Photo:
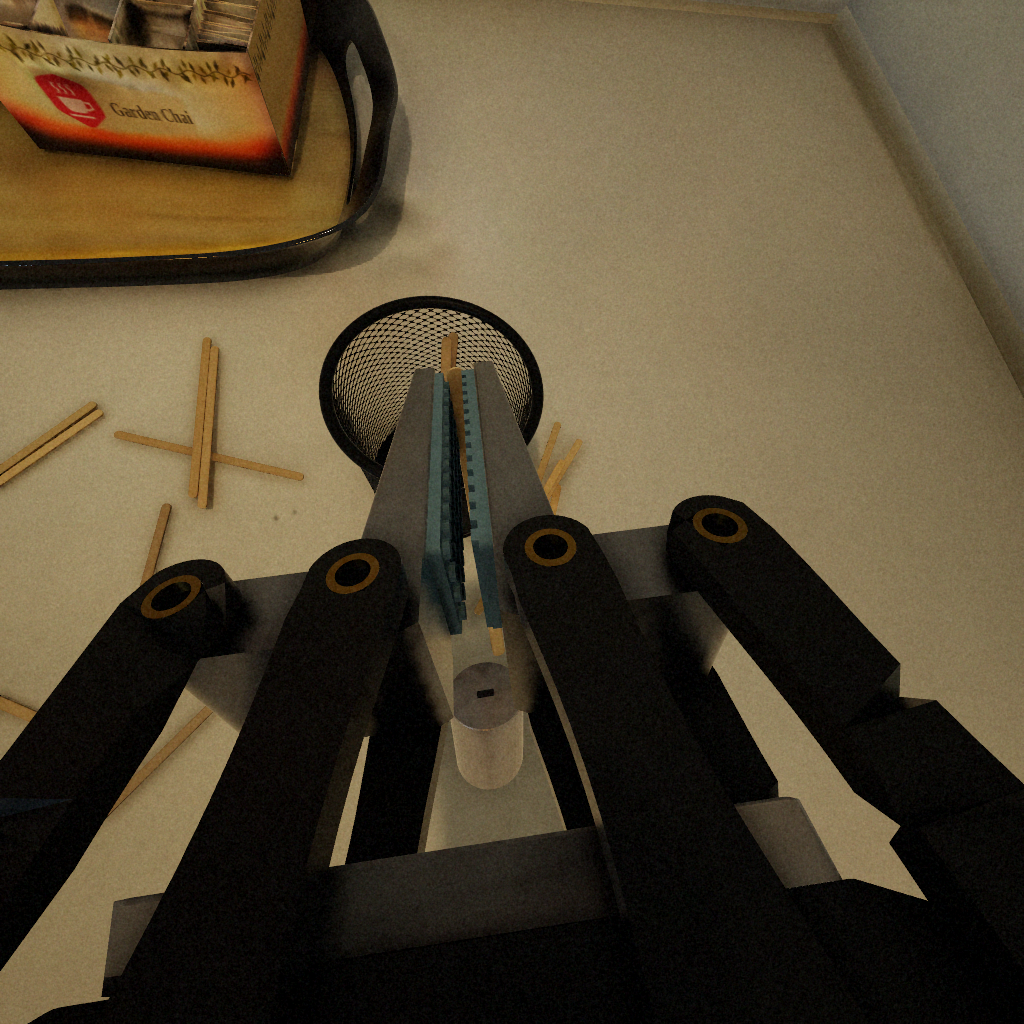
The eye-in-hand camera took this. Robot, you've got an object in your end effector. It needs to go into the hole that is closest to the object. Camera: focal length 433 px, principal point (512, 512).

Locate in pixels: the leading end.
(499, 654)
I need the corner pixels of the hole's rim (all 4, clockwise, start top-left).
(476, 691), (493, 688), (494, 695), (477, 698)
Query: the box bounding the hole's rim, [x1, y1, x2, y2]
[476, 688, 494, 698]
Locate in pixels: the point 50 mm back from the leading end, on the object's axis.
(483, 555)
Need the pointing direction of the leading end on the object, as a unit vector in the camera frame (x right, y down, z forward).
[0.08, 0.82, 0.56]
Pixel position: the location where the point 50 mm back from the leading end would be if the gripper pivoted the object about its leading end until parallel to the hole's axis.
(495, 553)
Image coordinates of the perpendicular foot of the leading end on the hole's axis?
(484, 673)
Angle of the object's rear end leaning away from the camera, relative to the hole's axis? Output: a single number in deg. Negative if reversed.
-0.8
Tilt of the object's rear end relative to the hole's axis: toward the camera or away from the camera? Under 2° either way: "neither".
neither
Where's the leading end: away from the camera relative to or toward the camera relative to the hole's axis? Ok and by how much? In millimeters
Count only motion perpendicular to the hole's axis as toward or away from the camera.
away, 7.8 mm
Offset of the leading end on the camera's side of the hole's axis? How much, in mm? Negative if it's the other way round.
-7.8
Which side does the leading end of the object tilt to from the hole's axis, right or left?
right
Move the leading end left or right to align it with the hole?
left
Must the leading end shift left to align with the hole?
yes
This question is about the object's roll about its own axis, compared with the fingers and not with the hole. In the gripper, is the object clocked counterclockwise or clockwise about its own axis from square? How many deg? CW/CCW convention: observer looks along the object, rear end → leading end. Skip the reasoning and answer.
counterclockwise, 10.4°
